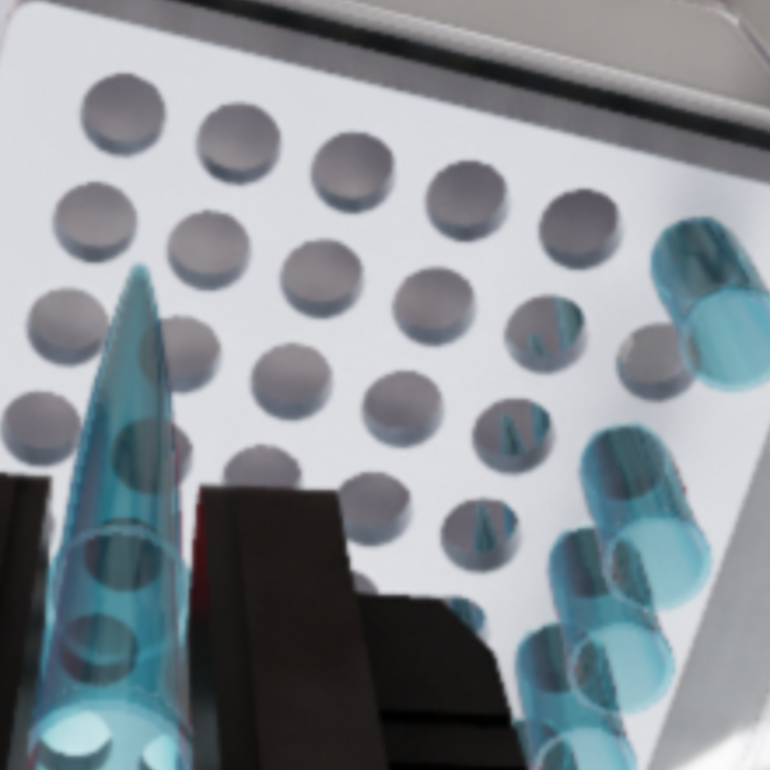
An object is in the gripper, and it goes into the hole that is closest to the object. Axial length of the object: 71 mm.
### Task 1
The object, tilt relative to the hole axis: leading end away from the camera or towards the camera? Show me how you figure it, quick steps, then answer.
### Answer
If it were straight, the object would be seen about 22° from end-on
It's seen about 20° from end-on
Its tail end leans 22 - 20 = 2° towards the camera, so its leading end points away from the camera
Answer: Away
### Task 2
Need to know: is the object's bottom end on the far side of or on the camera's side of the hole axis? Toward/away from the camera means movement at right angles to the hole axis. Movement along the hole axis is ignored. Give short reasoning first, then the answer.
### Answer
Leading end at [139, 272], hole at [123, 114]
Gap along the axis ≈ 33.0 mm
Pushed straight in, it lands at [154, 133]
Its miss has a component of 14.9 px away from the camera
Scale that way ≈ 10.7 px/mm
Offset = 14.9 / 10.7 = 1.4 mm
Answer: Far side
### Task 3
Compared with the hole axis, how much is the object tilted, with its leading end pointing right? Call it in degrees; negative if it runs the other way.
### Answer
-1
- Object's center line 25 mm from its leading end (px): [131, 400]
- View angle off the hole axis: 18°
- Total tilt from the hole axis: 3°
